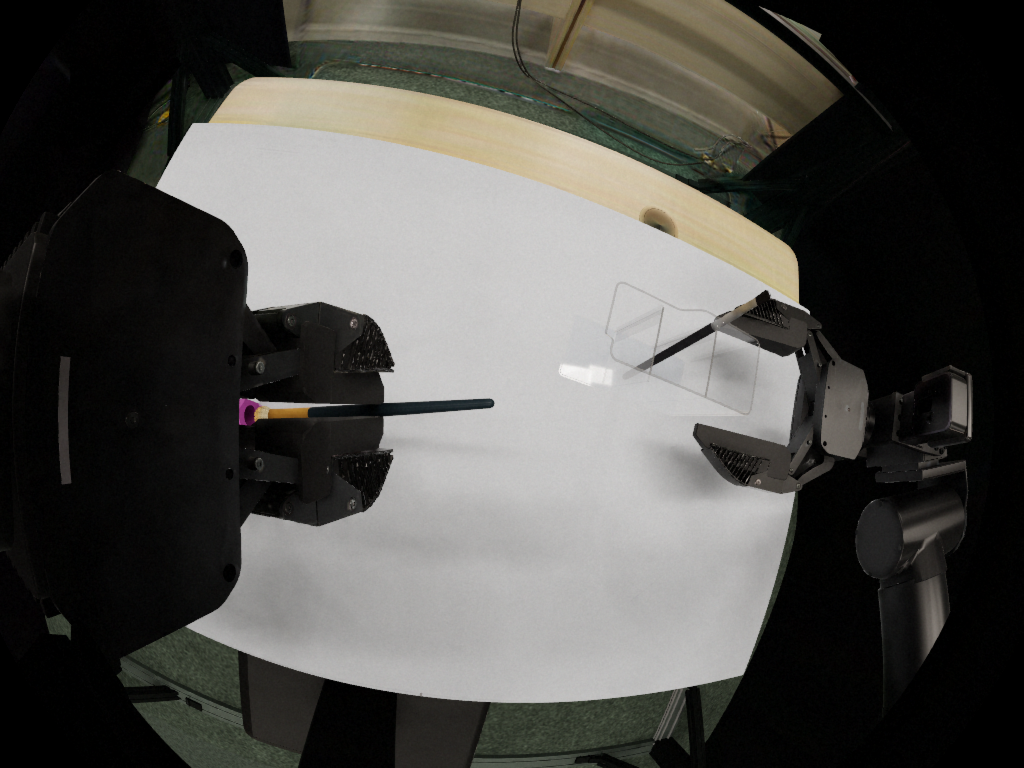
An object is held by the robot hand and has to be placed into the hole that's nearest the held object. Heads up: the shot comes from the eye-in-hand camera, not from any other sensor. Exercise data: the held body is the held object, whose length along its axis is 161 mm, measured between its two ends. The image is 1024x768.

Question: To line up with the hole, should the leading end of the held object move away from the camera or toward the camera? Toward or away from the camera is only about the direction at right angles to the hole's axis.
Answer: away
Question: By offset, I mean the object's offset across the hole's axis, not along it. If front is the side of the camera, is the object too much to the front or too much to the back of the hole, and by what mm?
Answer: Too much to the front, 3.6 mm.
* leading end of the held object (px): (256, 416)
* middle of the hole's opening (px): (250, 415)
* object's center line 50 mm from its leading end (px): (309, 413)
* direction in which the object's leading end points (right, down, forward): [-0.97, 0.07, 0.22]
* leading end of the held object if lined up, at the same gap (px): (260, 415)
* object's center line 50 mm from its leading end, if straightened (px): (309, 413)
